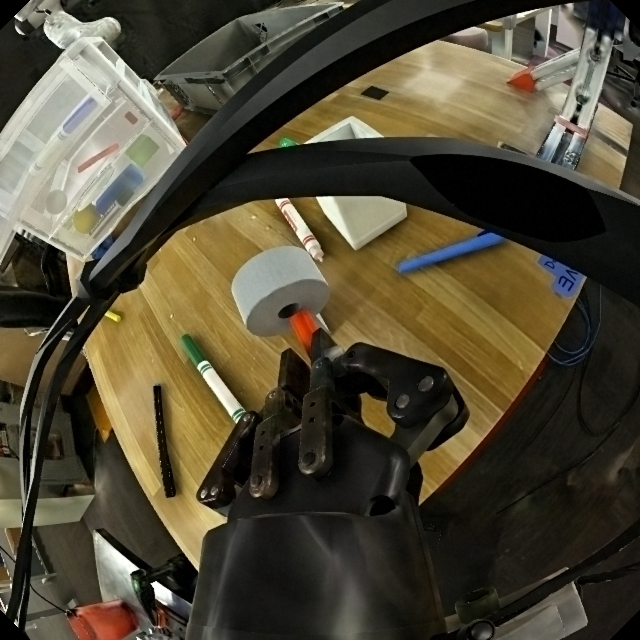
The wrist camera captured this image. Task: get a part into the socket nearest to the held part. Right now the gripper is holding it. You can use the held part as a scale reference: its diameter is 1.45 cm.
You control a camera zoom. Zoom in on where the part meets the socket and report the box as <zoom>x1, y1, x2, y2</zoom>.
<zoom>240, 270, 340, 370</zoom>
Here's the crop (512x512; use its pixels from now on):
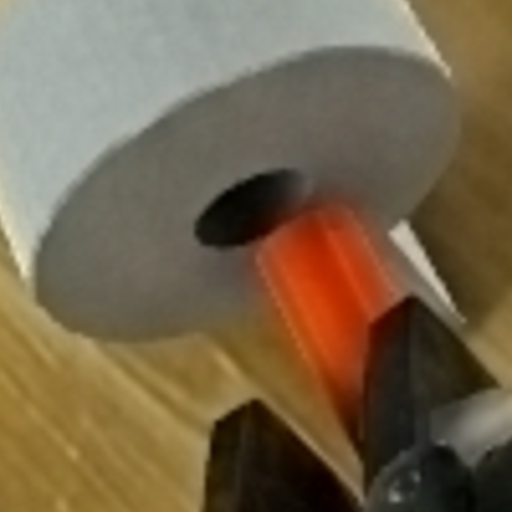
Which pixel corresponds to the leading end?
(303, 235)
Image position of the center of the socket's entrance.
(253, 209)
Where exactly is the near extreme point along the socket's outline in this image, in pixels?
(238, 182)
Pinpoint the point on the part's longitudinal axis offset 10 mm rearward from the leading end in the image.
(335, 297)
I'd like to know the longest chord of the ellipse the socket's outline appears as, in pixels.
127
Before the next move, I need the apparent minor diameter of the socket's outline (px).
60
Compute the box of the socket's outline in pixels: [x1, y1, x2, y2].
[195, 169, 311, 248]
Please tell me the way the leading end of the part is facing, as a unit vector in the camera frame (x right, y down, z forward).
[-0.45, -0.83, 0.34]
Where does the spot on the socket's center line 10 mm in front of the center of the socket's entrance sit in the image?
(284, 270)
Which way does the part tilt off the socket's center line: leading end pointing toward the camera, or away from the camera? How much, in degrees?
4° toward
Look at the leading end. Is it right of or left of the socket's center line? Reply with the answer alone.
right
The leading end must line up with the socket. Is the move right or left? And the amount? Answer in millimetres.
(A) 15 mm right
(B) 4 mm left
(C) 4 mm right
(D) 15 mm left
B
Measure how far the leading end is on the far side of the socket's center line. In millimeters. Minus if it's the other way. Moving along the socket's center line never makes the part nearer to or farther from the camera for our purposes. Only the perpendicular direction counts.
7
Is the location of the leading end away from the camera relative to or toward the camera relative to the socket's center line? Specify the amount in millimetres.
7 mm away
